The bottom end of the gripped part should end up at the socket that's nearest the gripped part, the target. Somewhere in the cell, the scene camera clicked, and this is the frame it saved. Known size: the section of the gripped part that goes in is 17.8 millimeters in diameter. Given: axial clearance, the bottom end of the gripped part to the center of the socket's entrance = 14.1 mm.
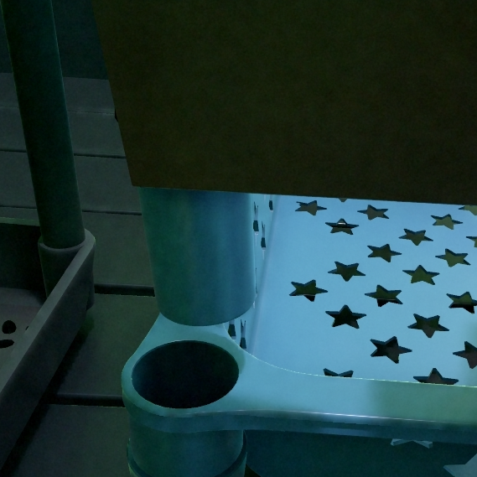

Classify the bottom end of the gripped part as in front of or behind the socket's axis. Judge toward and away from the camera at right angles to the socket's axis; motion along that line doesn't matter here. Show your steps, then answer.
Lower end at [207, 302], socket at [185, 371]
Gap along the axis ≈ 14.1 mm
Pushed straight in, it lands at [207, 364]
Its miss has a component of 6.6 px away from the viewer
Scale that way ≈ 3.42 px/mm
Offset = 6.6 / 3.42 = 1.9 mm
So: behind

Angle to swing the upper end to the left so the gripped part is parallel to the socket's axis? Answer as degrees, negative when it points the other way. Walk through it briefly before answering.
Lower end at [207, 302]
20 mm back along its center line: [196, 201]
If it were straight, that would be at [206, 203]
The difference has a component of 9.4 px to the left
At about 6.14 px/mm, that's 9.4 / 6.14 = 1.5 mm
Its upper end leans asin(1.5 / 20) = 4° that way, so its lower end points to the right
So: -4

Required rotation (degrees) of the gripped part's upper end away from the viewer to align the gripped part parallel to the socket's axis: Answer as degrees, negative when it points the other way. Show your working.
If it were straight, the gripped part would be seen about 55° from end-on
It's seen about 58° from end-on
Its upper end leans 58 - 55 = 3° away from the viewer, so its lower end points toward the viewer
So: -3

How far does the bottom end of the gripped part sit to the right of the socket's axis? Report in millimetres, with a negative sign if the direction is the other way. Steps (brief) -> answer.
Lower end at [207, 302], socket at [185, 371]
Gap along the axis ≈ 14.1 mm
Pushed straight in, it lands at [207, 364]
Its miss has a component of 22.3 px to the right
Scale that way ≈ 5.44 px/mm
Offset = 22.3 / 5.44 = 4.1 mm
So: 4.1
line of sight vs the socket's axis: 50°
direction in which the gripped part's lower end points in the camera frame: [0.00, 0.87, 0.50]
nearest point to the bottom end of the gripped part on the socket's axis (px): [183, 309]
